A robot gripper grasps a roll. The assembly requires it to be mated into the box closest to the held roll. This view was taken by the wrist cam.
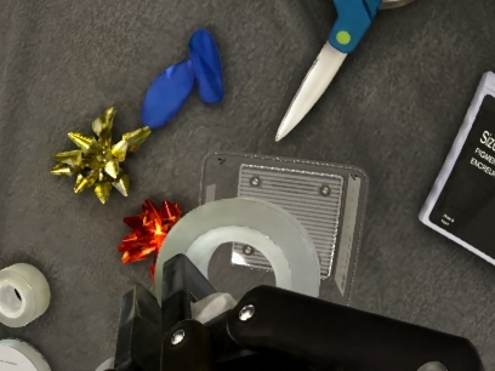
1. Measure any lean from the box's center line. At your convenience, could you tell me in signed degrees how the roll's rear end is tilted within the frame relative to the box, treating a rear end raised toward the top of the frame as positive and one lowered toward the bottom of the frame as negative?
+6°
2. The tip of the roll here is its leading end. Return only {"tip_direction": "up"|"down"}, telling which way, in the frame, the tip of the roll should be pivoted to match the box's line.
{"tip_direction": "up"}
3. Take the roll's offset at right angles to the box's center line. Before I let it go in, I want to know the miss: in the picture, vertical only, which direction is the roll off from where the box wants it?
Up
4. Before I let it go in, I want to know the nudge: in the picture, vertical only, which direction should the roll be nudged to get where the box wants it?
Down
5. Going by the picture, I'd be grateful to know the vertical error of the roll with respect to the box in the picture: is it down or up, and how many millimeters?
Up, 14.8 mm
